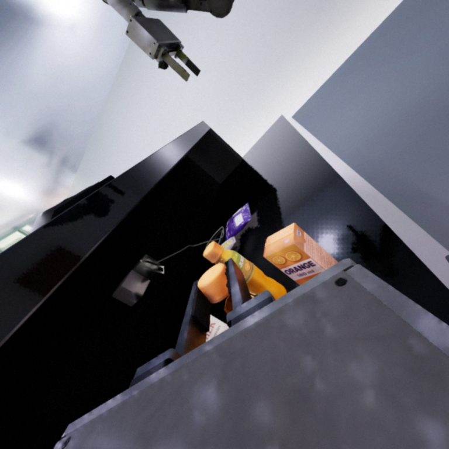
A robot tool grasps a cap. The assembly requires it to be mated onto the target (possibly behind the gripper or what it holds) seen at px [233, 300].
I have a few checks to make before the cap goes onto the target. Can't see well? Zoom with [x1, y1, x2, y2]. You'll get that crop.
[170, 230, 270, 330]
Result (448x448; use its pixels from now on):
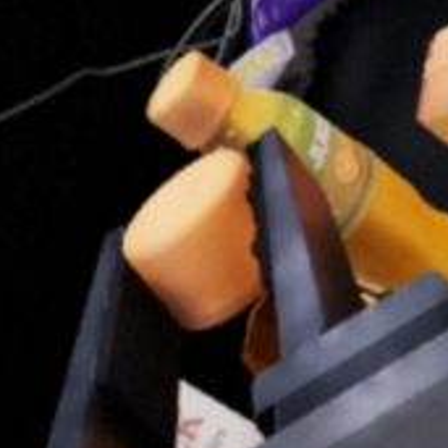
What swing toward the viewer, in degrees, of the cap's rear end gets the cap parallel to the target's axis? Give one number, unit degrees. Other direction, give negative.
1
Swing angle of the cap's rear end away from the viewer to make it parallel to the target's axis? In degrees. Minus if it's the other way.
-1
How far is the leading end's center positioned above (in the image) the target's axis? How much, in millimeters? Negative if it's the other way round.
3
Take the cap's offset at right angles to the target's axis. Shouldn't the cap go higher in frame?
No
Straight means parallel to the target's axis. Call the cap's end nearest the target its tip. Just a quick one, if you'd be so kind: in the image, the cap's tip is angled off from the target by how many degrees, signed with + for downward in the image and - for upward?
+15°
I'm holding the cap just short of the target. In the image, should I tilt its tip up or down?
Up
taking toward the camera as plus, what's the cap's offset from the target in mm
-2 mm
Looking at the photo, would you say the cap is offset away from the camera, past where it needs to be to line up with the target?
Yes
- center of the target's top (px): (281, 317)
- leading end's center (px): (237, 268)
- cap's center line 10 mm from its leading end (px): (207, 232)
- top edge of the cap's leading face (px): (290, 213)
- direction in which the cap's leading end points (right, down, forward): [0.60, 0.78, 0.19]
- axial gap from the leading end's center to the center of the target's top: 13 mm
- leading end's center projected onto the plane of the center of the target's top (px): (285, 300)
